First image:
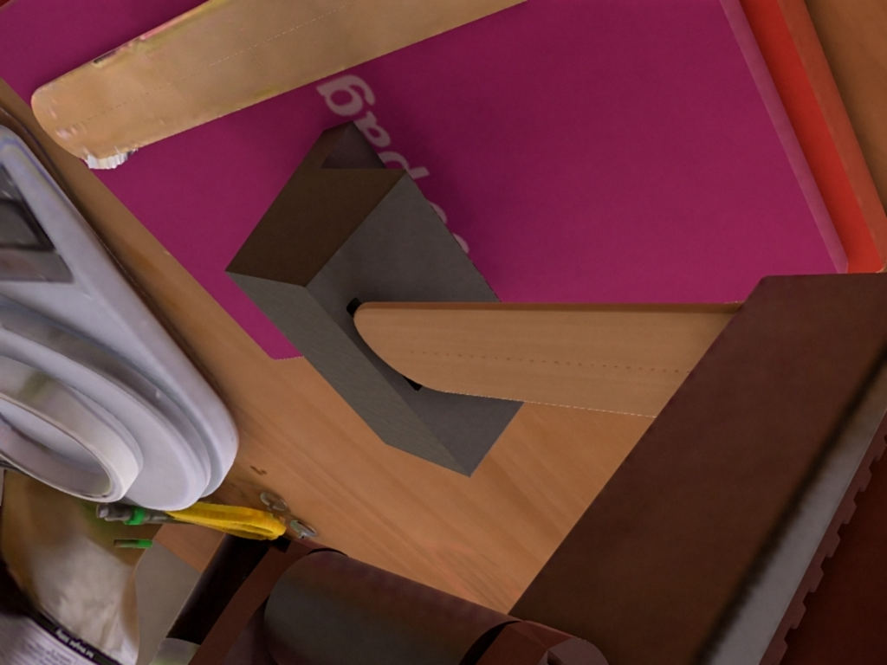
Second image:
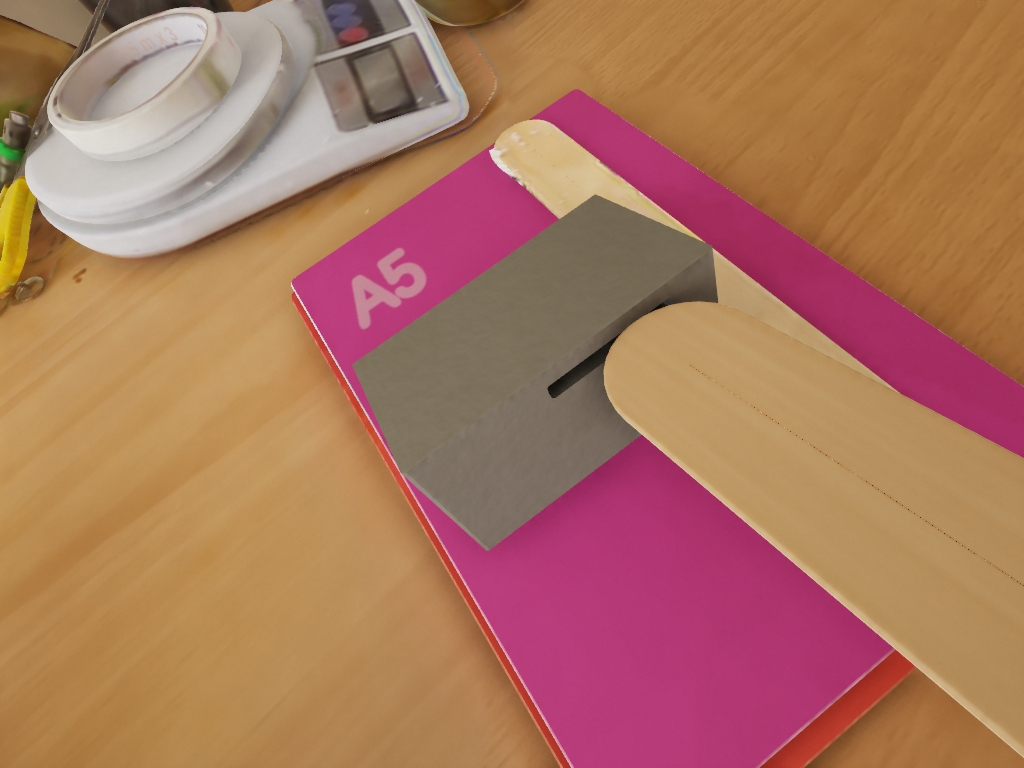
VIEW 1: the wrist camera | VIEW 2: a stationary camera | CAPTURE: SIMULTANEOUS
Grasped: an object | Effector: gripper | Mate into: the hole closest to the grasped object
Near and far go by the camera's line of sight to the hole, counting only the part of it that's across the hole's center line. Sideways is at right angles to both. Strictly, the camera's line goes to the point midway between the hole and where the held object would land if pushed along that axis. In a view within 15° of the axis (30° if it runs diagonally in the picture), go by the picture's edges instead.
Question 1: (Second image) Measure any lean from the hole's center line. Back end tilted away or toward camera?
away
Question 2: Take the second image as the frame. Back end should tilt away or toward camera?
toward
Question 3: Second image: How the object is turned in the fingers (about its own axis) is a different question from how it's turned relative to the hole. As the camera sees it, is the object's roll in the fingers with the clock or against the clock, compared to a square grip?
against the clock
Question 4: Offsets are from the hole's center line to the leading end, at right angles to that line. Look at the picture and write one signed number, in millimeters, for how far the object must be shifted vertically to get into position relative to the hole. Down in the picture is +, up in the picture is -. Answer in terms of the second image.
+4.7 mm
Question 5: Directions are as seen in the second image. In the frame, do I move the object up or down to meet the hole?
down
